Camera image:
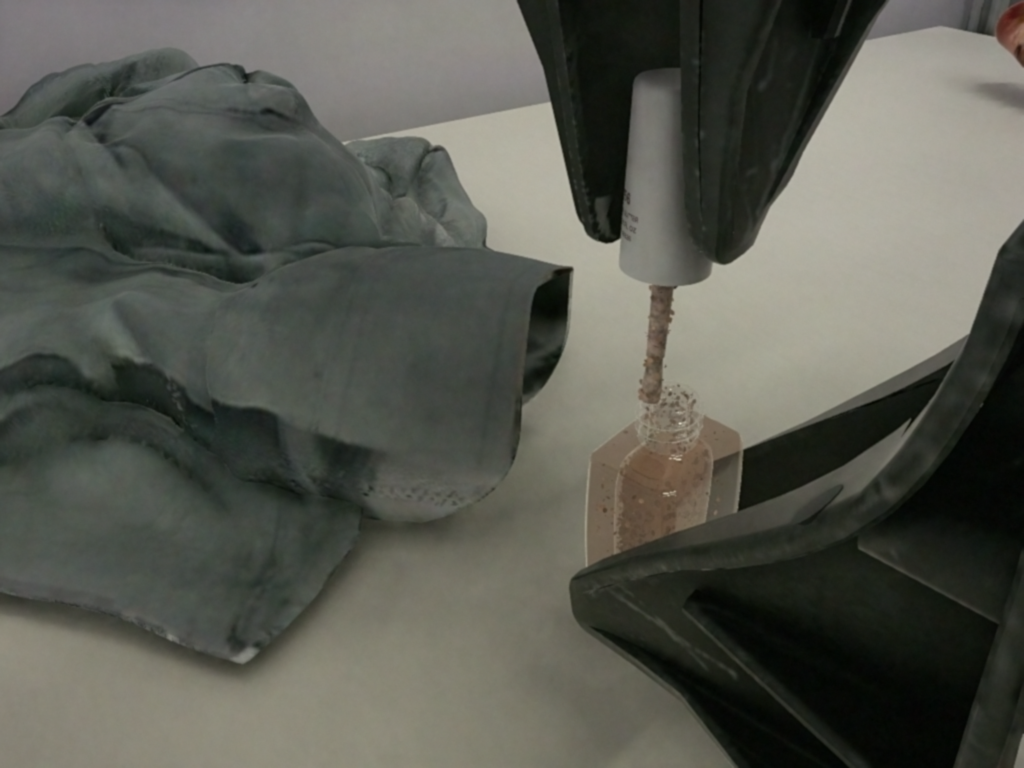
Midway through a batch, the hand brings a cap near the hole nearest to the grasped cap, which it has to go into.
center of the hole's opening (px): (670, 396)
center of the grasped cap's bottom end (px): (648, 402)
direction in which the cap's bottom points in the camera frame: [-0.02, 0.86, 0.51]
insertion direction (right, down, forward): [0.04, 0.84, 0.54]
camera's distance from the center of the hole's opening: 16.4 cm
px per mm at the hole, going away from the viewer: 3.1
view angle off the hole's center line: 57 degrees
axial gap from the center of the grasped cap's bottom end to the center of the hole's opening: 1.0 mm
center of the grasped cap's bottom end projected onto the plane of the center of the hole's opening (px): (648, 407)
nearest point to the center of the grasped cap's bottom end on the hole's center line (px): (671, 391)

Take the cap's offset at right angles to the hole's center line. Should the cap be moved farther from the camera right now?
Yes

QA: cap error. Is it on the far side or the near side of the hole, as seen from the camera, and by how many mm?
Near side, 4.0 mm

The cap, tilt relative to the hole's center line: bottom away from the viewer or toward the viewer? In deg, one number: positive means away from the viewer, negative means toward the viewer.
-3

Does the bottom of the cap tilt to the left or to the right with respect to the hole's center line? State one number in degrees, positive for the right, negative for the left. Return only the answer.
-3

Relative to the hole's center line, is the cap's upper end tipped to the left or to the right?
right
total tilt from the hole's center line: 4 degrees
